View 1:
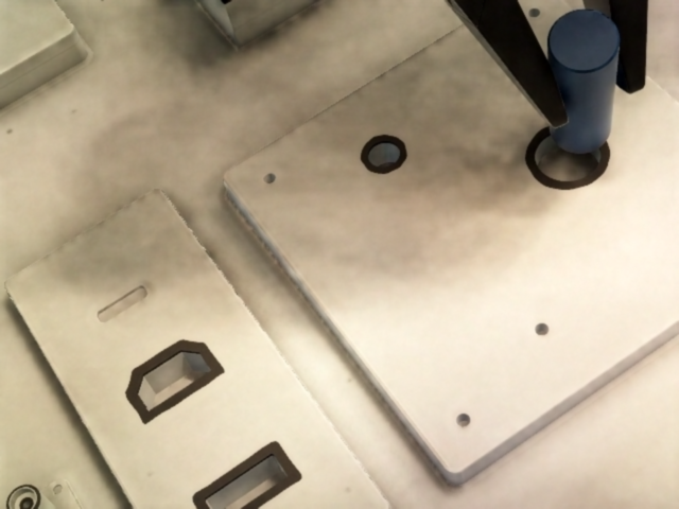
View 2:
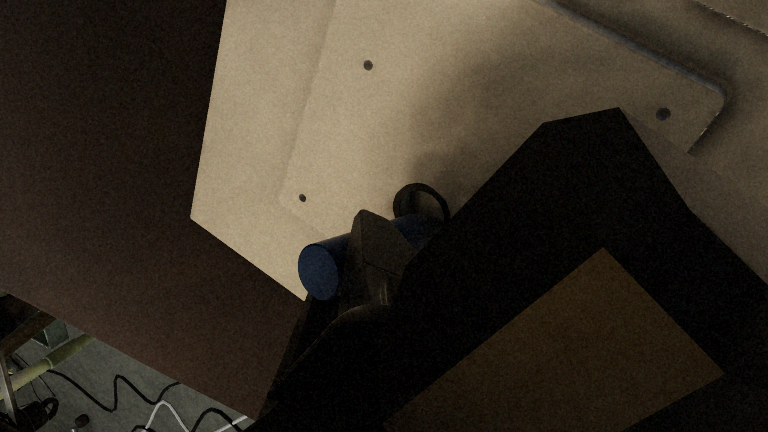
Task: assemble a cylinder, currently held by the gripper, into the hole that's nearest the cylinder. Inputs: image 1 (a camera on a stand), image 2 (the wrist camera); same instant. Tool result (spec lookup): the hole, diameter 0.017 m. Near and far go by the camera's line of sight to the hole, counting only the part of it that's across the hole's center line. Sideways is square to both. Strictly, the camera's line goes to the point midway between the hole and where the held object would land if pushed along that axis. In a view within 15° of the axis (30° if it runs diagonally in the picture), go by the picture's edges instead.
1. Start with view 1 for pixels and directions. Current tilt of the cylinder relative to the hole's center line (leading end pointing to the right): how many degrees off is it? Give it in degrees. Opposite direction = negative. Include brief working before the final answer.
Leading end at (580, 125)
30 mm back along its center line: (582, 76)
If it were straight, that would be at (579, 50)
The difference has a component of 2.2 px to the right
At about 4.23 px/mm, that's 2.2 / 4.23 = 0.5 mm
Its back end leans asin(0.5 / 30) = 1° that way, so its leading end points to the left
So: -1

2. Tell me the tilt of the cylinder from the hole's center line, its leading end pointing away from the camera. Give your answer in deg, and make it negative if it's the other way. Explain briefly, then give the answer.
If it were straight, the cylinder would be seen about 37° from end-on
It's seen about 23° from end-on
Its back end leans 37 - 23 = 14° nearer to the camera, so its leading end points further from the camera
So: +14

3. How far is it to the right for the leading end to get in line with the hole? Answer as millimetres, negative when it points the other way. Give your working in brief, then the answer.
Leading end at (580, 125), hole at (567, 154)
Gap along the axis ≈ 4.3 mm
Pushed straight in, it lands at (580, 135)
Its miss has a component of 13.0 px to the right
Scale that way ≈ 3.85 px/mm
Offset = 13.0 / 3.85 = 3.4 mm
So: -3.4

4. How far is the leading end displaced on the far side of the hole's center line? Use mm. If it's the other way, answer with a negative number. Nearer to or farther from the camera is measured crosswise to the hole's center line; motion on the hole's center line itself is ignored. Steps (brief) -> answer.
View 1: leading end at (580, 125), hole at (567, 154)
View 2: leading end at (415, 236), hole at (421, 213)
Let g be the gap along the axis, d the offset away from view 1's camera, and s the offset to the right in view 1
s ≈ 3.4 mm
In view 1 it looks 7.4 mm out along the axis: 0.59 g + 0.81 d - 0.01 s = 7.4
In view 2 it looks 4.5 mm across the axis (down is positive): 0.94 d - 0.34 s = 4.5
Solving: g = 4.3 mm, d = 6.0 mm
So: +6.0
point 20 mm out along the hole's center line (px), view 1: (566, 107)
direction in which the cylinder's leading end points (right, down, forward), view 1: [0.17, 0.30, 0.94]
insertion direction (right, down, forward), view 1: [0.17, 0.53, 0.83]
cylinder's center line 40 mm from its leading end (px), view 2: (339, 264)
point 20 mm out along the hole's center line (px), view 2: (393, 238)
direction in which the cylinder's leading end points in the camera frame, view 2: [0.59, -0.17, 0.79]
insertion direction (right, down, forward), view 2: [0.48, -0.40, 0.78]
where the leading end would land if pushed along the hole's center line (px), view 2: (420, 231)

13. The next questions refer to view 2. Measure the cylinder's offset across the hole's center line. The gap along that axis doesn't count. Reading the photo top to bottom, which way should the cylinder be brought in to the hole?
Toward the top
